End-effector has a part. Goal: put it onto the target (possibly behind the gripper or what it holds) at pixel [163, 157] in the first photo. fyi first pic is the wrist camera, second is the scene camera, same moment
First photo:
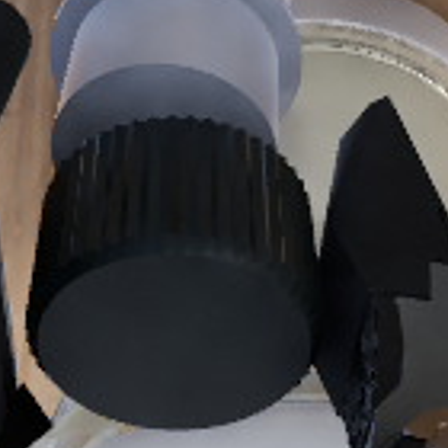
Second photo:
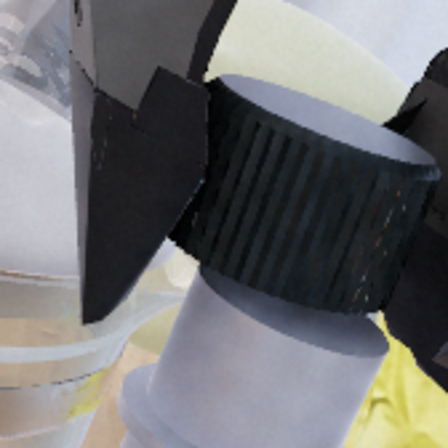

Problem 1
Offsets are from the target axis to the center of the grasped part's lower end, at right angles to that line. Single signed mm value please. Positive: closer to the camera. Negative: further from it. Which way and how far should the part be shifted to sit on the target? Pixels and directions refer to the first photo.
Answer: 7.0
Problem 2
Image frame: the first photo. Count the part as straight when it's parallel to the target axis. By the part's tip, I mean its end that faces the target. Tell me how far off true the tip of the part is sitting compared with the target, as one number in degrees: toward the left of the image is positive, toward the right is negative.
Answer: 3°
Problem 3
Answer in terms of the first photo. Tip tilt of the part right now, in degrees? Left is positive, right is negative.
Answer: +3°
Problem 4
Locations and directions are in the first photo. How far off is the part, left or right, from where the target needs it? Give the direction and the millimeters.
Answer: 2.4 mm right
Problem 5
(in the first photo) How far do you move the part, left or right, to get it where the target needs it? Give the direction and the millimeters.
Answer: 2.4 mm left
